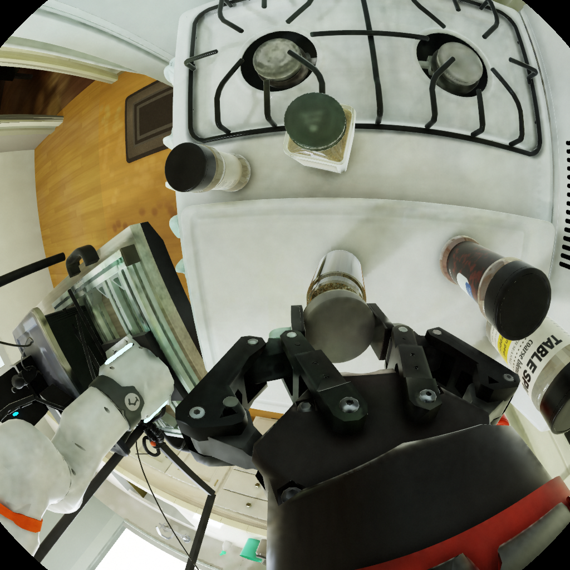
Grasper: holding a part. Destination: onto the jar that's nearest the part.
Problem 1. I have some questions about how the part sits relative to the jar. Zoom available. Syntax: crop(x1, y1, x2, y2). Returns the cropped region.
crop(270, 260, 380, 370)
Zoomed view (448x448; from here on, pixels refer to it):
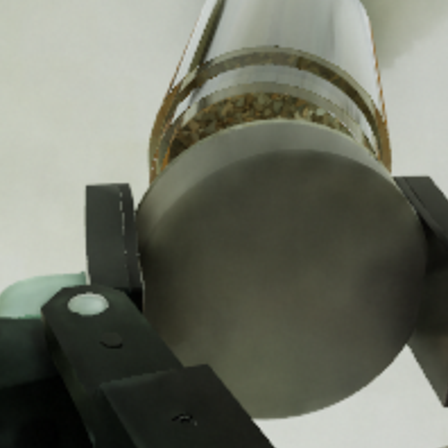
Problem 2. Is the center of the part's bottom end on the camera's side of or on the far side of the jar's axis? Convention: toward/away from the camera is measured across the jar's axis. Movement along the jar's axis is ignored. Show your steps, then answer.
Leading end at (268, 255), jar at (265, 195)
Gap along the axis ≈ 13.0 mm
Pushed straight on, it lands at (272, 218)
Its miss has a component of 22.5 px away from the camera
Scale that way ≈ 5.43 px/mm
Offset = 22.5 / 5.43 = 4.1 mm
Answer: far side
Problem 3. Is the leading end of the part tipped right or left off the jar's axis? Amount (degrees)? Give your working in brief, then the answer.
Leading end at (268, 255)
10 mm back along its center line: (281, 285)
If it were straight, that would be at (264, 287)
The difference has a component of 16.0 px right
At about 6.76 px/mm, that's 16.0 / 6.76 = 2.4 mm
Its tail end leans asin(2.4 / 10) = 14° that way, so its leading end points left
Answer: left, 14 deg
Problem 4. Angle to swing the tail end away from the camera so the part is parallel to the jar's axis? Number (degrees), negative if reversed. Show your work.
Leading end at (268, 255)
10 mm back along its center line: (281, 285)
If it were straight, that would be at (264, 287)
The difference has a component of 3.1 px towards the camera
At about 5.88 px/mm, that's 3.1 / 5.88 = 0.5 mm
Its tail end leans asin(0.5 / 10) = 3° that way, so its leading end points away from the camera
Answer: 3
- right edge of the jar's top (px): (382, 208)
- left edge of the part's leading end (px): (123, 251)
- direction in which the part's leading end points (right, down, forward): [0.00, -0.31, 0.95]
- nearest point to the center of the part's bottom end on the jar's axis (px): (260, 230)
